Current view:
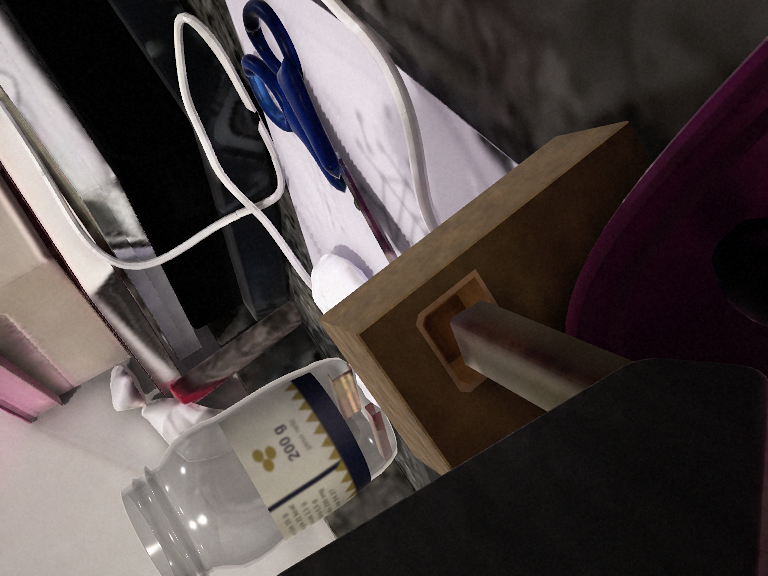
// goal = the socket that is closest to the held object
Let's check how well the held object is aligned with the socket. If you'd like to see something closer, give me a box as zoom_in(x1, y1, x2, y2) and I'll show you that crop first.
zoom_in(210, 70, 660, 520)
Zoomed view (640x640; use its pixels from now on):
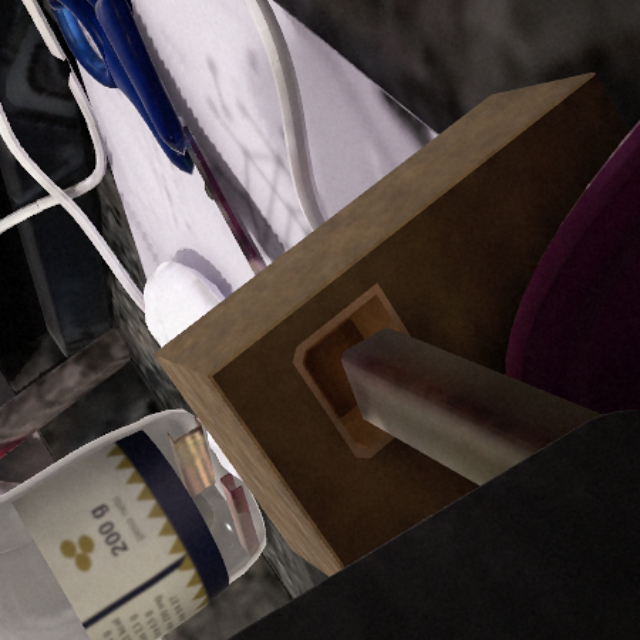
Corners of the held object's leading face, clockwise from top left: [338, 354], [386, 326], [411, 395], [364, 423]
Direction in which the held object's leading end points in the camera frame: [-0.41, -0.20, 0.89]
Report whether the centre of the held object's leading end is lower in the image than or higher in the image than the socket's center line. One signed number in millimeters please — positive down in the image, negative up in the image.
0
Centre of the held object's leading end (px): [375, 375]
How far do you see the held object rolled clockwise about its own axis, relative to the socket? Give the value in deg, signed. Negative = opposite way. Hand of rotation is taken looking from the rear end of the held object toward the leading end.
9
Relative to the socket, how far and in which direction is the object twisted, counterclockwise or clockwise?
It's twisted 9° clockwise.
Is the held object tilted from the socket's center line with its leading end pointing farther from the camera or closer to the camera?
Closer
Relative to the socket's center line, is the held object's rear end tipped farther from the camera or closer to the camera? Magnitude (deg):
6 deg farther
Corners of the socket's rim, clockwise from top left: [297, 356], [376, 293], [437, 391], [362, 454]
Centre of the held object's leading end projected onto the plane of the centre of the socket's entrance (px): [310, 357]
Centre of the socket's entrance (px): [369, 374]
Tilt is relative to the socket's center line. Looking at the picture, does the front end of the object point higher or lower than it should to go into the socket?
higher
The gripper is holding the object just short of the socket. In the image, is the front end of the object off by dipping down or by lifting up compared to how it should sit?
up
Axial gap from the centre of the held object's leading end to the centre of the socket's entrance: 14 mm
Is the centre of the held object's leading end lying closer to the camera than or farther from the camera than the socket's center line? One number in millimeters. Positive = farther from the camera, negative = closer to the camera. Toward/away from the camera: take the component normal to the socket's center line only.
-7
